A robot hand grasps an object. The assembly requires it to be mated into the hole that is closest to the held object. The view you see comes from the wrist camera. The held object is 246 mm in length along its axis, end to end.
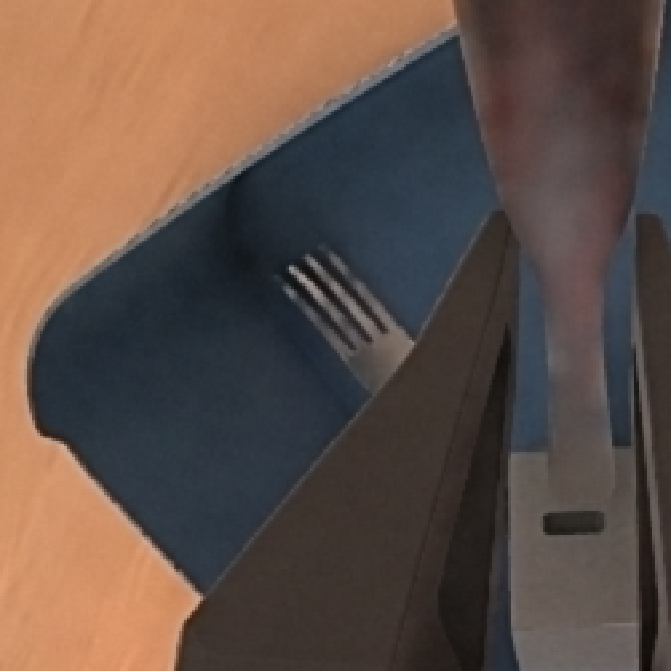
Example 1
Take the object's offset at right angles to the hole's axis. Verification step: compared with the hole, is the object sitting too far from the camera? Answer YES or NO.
NO
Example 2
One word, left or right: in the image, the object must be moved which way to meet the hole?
left
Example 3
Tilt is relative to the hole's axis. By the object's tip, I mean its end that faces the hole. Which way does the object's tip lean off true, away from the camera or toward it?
Away
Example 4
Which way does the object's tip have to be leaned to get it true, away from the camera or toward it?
Toward
